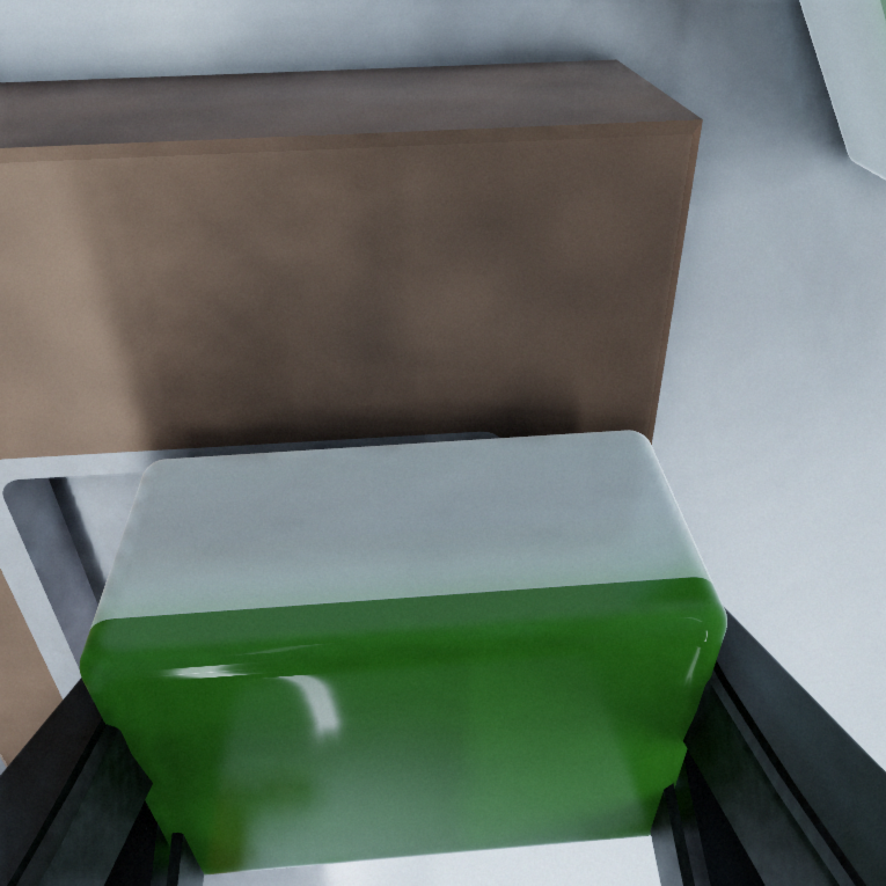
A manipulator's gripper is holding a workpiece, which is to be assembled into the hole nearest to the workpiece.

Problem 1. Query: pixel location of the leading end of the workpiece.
(407, 559)

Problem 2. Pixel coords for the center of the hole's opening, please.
(263, 588)

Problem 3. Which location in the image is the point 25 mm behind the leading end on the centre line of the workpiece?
(418, 758)

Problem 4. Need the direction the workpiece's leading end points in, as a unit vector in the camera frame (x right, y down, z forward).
[-0.08, -0.62, 0.78]

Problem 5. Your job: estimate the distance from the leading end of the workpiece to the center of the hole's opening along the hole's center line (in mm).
5.0 mm

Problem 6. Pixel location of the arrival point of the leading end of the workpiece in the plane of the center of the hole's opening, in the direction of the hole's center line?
(406, 531)

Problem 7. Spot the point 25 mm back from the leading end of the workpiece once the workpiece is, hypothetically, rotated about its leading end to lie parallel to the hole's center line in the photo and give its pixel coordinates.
(416, 748)

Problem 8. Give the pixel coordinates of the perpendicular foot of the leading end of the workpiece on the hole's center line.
(258, 618)

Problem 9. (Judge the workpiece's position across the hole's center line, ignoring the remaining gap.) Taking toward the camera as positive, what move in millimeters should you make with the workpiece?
-10.9 mm

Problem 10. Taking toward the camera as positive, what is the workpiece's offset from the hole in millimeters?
10.9 mm

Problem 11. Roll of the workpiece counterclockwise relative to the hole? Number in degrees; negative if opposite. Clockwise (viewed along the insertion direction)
0

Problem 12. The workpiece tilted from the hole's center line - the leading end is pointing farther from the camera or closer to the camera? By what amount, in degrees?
Closer, 4 degrees

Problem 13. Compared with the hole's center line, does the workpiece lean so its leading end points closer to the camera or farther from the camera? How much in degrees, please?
Closer, 4 degrees

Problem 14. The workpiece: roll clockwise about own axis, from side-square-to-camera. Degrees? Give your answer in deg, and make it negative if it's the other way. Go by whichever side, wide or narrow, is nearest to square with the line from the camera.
-1
